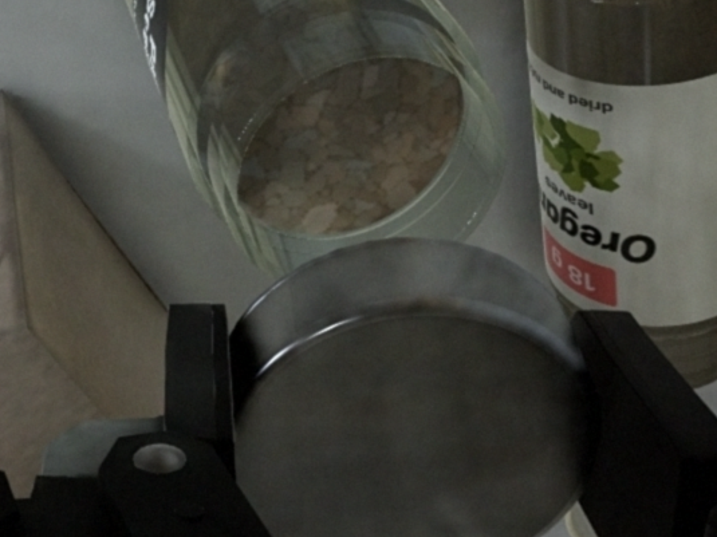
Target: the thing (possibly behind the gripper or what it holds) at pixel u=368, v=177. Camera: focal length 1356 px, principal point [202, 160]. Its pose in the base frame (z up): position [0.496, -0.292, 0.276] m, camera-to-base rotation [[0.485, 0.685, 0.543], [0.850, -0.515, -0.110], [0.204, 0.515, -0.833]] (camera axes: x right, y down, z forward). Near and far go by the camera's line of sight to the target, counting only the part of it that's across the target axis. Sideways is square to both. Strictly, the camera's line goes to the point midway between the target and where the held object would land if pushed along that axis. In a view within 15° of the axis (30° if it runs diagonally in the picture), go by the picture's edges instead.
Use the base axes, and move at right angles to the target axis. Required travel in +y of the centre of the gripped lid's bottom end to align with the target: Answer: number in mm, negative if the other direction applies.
10.0
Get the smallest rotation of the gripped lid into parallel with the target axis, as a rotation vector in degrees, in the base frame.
[-9, 6, 0]
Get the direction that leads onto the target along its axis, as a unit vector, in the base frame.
[0.00, 0.00, -1.00]
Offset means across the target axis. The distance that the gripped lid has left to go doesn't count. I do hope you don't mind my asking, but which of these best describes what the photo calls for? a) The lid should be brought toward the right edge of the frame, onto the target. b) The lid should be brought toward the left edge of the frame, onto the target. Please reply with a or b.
a
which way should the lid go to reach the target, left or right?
right
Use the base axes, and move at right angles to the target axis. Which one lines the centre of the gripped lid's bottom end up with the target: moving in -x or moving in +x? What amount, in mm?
12.8 mm -x
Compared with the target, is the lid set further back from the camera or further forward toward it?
Further back
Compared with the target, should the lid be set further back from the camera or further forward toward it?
Further forward
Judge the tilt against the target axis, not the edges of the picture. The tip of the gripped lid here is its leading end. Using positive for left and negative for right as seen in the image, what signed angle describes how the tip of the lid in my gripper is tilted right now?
-9°
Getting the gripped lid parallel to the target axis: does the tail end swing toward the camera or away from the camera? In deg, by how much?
5° away
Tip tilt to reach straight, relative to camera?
5° toward the camera.
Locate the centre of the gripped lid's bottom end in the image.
[396, 383]
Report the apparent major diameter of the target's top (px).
297
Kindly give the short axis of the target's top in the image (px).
233
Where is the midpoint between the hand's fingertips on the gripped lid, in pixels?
[391, 375]
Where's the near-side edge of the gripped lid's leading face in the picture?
[325, 250]
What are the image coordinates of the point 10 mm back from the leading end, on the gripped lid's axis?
[408, 439]
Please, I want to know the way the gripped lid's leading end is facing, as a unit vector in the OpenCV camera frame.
[-0.02, -0.52, 0.85]
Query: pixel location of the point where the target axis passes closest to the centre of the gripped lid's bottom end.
[425, 276]
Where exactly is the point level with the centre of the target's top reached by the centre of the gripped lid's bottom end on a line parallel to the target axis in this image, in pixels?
[344, 278]
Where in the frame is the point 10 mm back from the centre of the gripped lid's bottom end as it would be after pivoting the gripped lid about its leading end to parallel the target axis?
[423, 438]
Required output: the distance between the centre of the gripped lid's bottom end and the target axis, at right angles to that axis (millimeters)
16.3
